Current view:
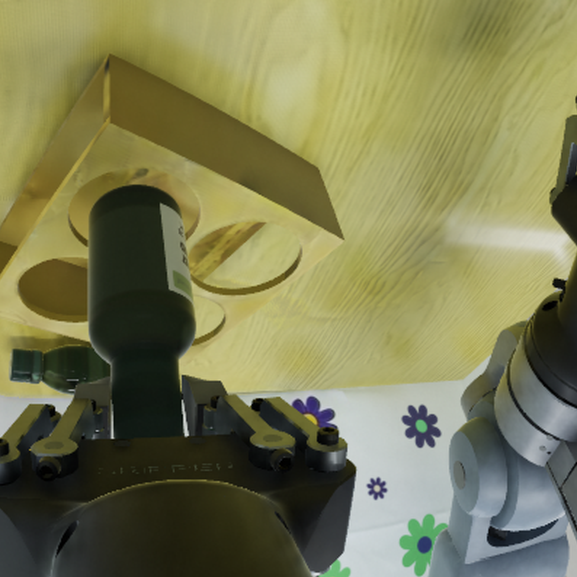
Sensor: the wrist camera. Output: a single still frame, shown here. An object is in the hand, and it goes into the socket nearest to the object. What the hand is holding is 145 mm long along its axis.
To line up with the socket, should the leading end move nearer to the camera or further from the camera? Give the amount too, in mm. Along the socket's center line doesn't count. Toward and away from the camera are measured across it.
further, 7 mm

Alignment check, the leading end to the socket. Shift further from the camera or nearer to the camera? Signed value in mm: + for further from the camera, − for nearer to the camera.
7

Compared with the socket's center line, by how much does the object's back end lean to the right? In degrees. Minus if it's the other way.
1

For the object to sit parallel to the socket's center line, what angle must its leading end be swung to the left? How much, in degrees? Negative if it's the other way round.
-1

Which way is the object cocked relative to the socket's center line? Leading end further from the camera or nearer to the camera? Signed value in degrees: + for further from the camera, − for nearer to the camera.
-1

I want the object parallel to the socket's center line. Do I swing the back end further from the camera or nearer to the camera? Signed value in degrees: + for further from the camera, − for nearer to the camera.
-1

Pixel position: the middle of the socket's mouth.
[134, 217]

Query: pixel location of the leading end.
[134, 212]

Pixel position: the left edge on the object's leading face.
[92, 215]

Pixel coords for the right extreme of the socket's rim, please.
[201, 214]

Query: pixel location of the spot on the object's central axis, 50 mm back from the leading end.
[140, 294]

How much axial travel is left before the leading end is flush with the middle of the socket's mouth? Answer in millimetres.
3 mm

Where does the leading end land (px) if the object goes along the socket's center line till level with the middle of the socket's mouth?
[134, 208]

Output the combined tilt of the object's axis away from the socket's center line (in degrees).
1 degree
